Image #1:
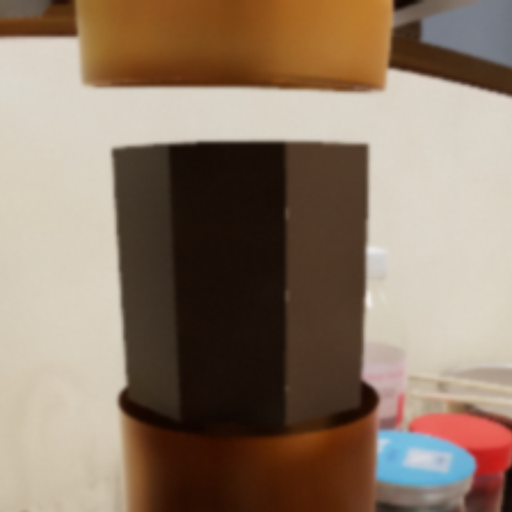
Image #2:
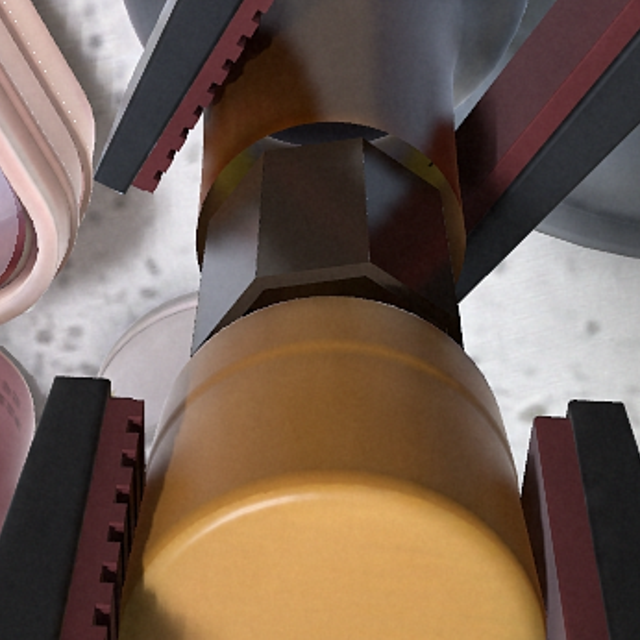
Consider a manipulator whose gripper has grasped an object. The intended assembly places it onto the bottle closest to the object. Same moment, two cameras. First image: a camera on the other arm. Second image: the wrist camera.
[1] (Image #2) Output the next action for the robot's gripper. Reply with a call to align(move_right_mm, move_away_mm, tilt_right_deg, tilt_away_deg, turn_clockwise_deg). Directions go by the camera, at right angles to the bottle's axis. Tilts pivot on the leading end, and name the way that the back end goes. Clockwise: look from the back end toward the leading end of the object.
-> align(0.2, -2.5, 0, 4, 0)
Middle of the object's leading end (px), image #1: [233, 84]
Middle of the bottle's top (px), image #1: [244, 141]
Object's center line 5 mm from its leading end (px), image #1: [234, 42]
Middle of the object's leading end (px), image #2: [330, 450]
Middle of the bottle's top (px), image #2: [332, 388]
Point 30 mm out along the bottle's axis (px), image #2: [334, 591]
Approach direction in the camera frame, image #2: [-0.01, -0.47, 0.88]
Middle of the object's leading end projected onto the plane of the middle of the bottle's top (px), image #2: [330, 409]
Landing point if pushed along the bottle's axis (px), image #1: [234, 142]
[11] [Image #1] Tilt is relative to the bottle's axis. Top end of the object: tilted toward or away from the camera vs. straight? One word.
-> toward
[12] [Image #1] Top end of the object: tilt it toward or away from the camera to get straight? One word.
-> away
